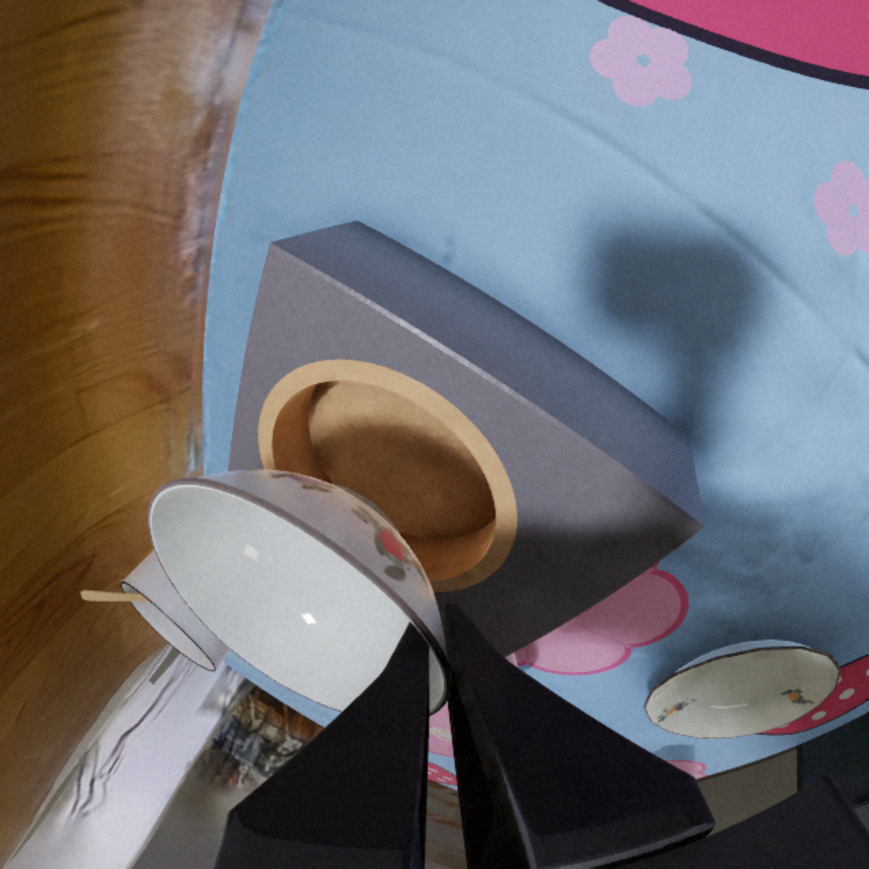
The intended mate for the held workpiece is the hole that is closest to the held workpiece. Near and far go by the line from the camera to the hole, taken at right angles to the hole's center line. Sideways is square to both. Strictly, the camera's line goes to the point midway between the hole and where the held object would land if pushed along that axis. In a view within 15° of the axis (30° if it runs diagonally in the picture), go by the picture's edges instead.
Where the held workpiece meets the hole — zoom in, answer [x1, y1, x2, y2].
[100, 270, 590, 760]
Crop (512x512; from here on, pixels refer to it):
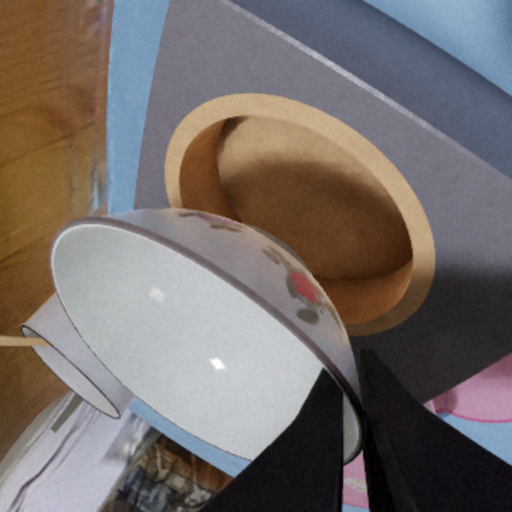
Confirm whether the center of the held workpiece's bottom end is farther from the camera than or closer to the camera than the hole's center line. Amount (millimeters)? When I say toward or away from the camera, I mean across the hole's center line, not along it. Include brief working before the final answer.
Leading end at (255, 278), hole at (284, 235)
Gap along the axis ≈ 13.7 mm
Pushed straight in, it lands at (277, 248)
Its miss has a component of 14.7 px farther from the camera
Scale that way ≈ 2.05 px/mm
Offset = 14.7 / 2.05 = 7.2 mm
Answer: farther, 7.2 mm
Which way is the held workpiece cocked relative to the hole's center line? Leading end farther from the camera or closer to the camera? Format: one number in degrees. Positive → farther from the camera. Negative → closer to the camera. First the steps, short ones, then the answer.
If it were straight, the held workpiece would be seen about 57° from end-on
It's seen about 53° from end-on
Its tail end leans 57 - 53 = 4° closer to the camera, so its leading end points farther from the camera
Answer: +4
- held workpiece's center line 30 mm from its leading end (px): (201, 353)
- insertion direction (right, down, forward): [0.36, -0.52, 0.78]
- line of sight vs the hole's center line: 50°
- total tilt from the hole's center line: 3°
